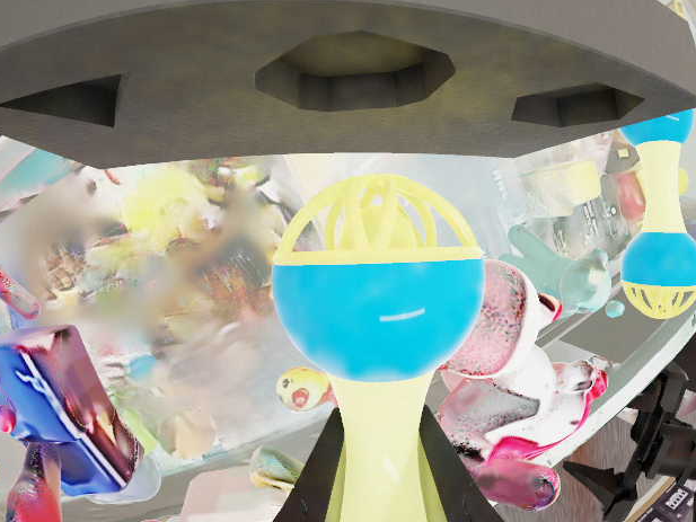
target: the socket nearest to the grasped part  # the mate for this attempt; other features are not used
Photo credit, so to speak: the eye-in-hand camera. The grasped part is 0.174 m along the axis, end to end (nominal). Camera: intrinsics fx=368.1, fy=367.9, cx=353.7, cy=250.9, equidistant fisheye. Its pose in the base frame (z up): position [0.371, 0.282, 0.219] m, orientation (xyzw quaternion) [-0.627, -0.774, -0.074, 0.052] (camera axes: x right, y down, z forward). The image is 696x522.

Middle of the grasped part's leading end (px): (374, 176)
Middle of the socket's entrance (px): (354, 81)
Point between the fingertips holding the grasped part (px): (375, 413)
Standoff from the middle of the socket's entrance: 22 mm
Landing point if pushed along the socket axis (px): (370, 108)
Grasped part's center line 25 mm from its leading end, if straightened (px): (378, 257)
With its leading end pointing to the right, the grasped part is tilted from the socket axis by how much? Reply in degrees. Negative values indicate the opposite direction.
1
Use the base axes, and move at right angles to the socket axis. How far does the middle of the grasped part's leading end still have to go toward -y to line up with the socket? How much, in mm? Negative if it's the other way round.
9
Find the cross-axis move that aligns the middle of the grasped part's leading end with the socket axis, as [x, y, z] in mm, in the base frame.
[2.3, -8.7, 21.1]
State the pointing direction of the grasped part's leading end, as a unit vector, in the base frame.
[-0.97, -0.23, -0.07]
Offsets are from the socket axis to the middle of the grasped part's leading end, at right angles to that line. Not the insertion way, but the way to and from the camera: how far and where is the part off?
23 mm too far from the camera
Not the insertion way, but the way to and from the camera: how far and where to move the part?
23 mm closer to the camera
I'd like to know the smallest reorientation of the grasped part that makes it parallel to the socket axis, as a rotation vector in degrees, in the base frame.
[-1, 4, 1]
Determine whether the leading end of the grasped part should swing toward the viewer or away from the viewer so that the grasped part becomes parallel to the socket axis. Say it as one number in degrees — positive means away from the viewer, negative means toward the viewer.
-4
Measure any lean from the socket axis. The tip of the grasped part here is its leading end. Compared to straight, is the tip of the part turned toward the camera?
No
